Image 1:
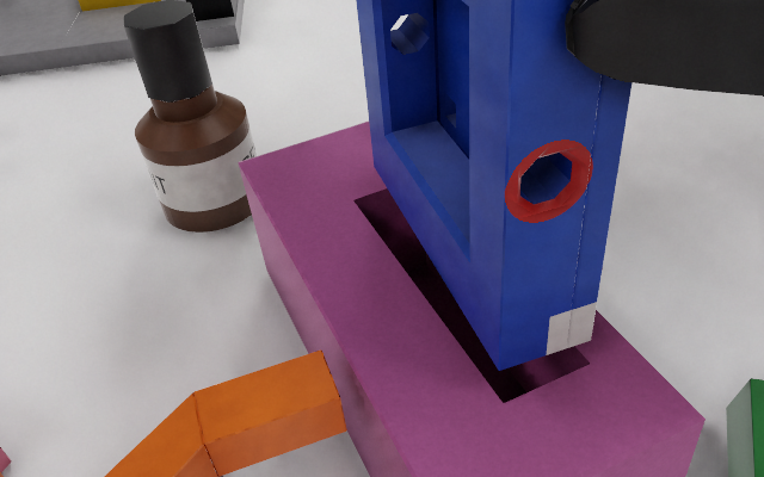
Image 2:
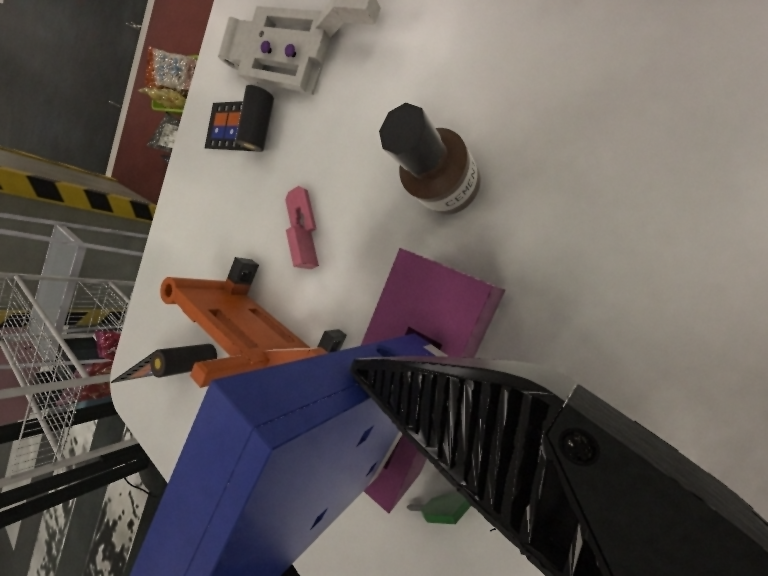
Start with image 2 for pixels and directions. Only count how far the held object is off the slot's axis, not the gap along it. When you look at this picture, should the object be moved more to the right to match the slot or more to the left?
left
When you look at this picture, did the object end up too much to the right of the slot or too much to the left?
right
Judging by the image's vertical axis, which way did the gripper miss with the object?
Down
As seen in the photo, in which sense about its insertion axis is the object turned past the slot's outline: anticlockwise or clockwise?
clockwise
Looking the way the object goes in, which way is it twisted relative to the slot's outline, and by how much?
Clockwise, 6°
